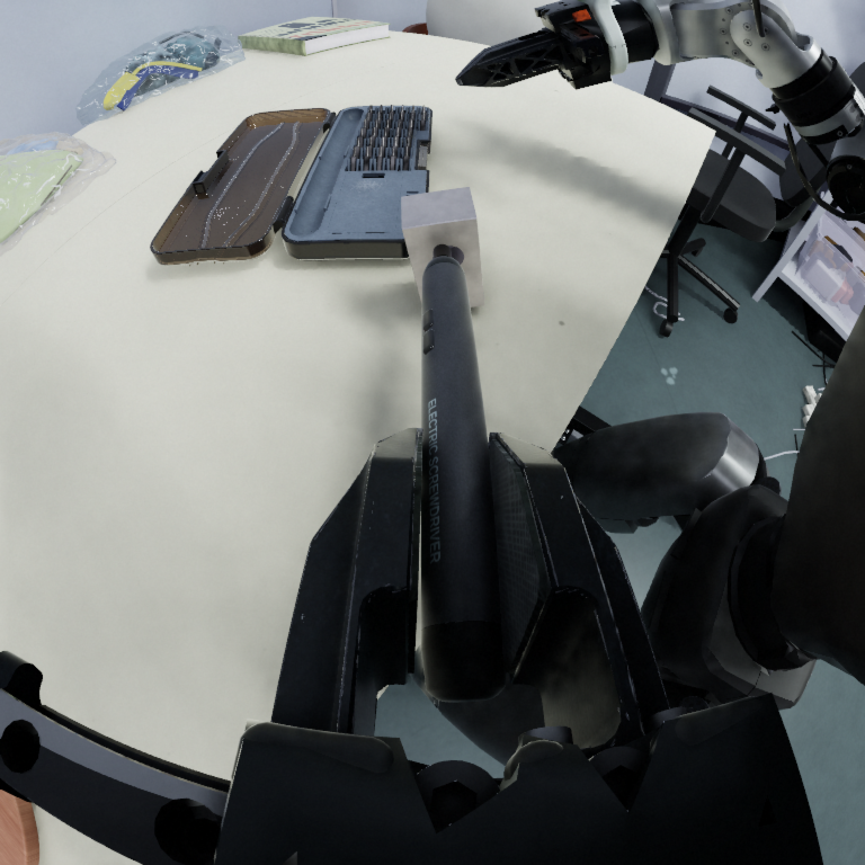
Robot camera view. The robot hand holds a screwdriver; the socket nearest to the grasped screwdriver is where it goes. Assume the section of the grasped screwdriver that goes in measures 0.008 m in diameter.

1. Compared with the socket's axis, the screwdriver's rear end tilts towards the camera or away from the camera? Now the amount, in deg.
12.9° towards
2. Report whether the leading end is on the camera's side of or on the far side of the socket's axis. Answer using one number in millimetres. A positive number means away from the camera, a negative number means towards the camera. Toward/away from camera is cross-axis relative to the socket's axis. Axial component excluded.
-5
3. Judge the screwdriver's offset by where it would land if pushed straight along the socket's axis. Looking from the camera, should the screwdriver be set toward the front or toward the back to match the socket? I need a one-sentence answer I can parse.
It should be set toward the back.
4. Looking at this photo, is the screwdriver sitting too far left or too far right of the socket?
It's sitting too far left.
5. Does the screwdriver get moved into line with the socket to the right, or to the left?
right
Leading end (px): (442, 251)
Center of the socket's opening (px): (448, 257)
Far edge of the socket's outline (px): (449, 269)
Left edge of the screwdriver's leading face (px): (432, 252)
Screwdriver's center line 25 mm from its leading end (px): (444, 282)
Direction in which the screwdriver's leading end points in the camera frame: [-0.01, -0.78, 0.63]
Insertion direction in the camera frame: [-0.06, -0.90, 0.44]
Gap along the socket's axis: 2 mm
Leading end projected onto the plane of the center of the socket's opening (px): (441, 248)
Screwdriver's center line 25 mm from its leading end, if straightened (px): (446, 293)
